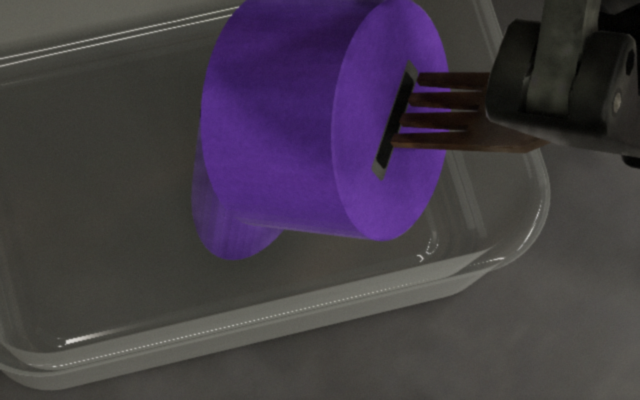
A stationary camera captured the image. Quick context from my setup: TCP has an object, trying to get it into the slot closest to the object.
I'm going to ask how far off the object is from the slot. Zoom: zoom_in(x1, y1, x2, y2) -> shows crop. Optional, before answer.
zoom_in(300, 0, 520, 220)
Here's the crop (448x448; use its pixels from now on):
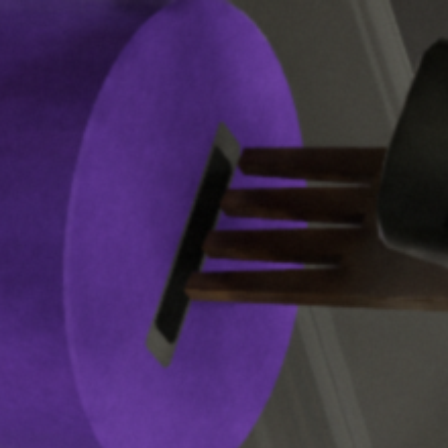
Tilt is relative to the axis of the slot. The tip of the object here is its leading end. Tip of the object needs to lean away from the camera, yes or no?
No
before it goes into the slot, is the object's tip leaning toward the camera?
no
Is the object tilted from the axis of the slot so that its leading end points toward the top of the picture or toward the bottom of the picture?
Down
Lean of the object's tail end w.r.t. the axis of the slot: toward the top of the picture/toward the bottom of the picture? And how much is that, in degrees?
Up, 3°
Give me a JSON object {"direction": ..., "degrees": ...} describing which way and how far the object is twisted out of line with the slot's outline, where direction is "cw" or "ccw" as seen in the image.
{"direction": "cw", "degrees": 7}
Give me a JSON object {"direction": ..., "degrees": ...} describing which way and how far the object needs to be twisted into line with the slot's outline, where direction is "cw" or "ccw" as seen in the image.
{"direction": "ccw", "degrees": 7}
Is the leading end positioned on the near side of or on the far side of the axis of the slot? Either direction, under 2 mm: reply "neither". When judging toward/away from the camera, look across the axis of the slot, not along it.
Near side
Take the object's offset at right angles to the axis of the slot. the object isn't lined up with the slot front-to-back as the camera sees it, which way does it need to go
back, away from the camera
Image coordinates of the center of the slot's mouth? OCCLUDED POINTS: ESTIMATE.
[194, 244]
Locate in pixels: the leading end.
[216, 223]
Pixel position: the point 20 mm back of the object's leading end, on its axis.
[340, 226]
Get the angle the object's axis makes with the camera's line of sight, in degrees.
56°
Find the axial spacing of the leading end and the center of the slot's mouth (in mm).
4.5 mm
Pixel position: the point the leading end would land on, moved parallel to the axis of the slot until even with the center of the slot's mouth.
[187, 220]
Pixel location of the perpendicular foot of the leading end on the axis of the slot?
[223, 247]
